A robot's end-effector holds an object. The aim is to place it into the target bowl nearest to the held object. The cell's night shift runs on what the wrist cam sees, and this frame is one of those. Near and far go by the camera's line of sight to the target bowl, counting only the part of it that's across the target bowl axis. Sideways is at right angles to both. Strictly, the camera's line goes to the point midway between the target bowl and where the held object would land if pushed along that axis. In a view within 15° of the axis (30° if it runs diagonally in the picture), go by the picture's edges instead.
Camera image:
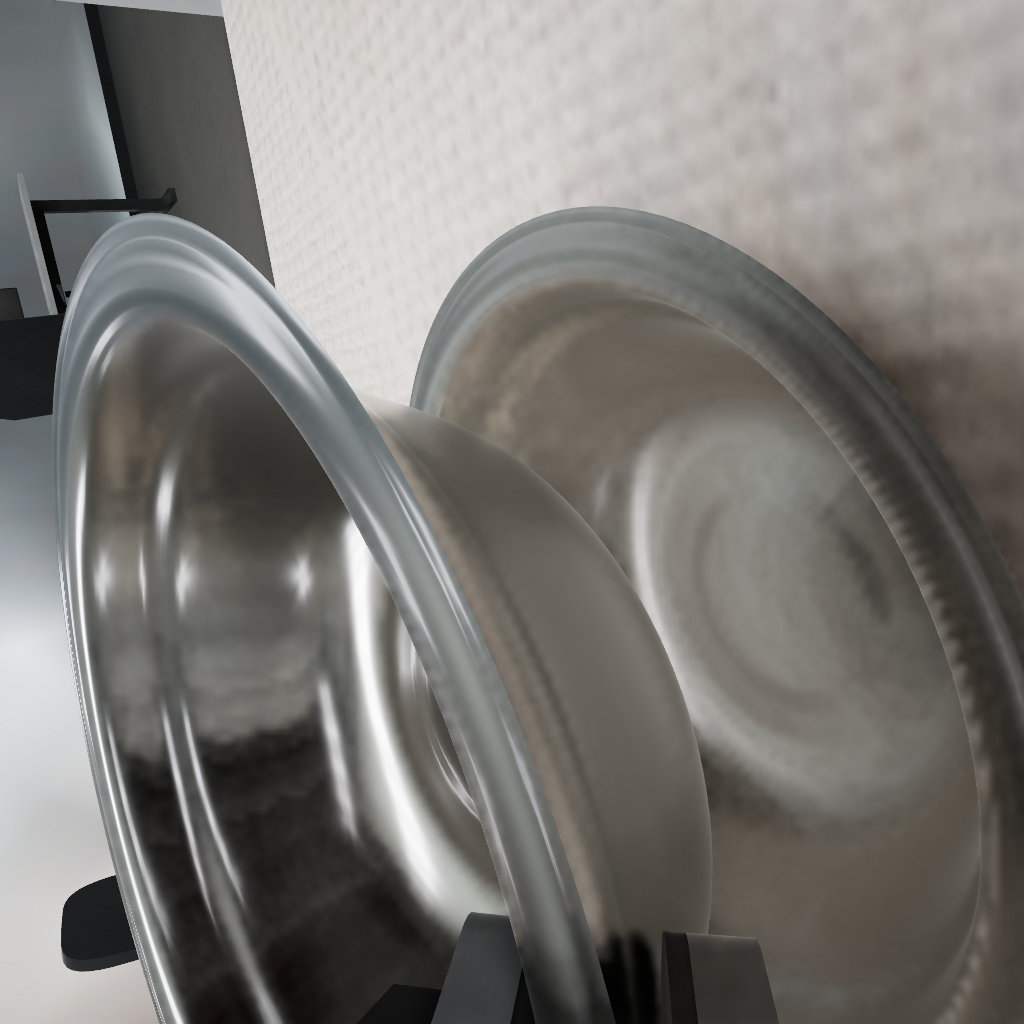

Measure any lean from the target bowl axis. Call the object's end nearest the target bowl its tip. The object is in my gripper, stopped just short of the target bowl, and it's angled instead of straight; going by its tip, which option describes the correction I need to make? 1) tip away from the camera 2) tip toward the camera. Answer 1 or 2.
2

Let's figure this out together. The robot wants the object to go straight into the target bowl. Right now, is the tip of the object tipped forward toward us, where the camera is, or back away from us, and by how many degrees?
Back away from us, 11 degrees.

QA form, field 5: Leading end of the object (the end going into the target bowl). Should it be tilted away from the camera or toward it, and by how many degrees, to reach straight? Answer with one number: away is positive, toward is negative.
-11°

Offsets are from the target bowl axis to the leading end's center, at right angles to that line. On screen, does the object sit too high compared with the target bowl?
No

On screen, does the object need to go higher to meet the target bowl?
Yes

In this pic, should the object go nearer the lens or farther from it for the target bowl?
Nearer

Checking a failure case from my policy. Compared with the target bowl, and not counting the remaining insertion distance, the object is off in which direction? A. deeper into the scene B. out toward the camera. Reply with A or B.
A
